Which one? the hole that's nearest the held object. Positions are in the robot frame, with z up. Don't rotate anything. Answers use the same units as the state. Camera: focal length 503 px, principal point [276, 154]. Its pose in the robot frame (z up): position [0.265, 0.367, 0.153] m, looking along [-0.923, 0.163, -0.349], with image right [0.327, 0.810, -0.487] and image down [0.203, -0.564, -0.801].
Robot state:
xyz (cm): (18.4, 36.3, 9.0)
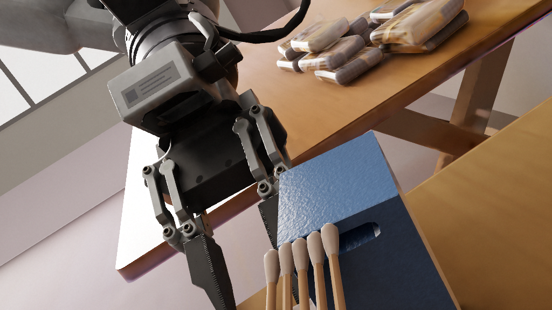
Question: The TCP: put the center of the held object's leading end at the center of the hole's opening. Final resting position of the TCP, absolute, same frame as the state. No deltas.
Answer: (18.5, 37.2, 8.2)
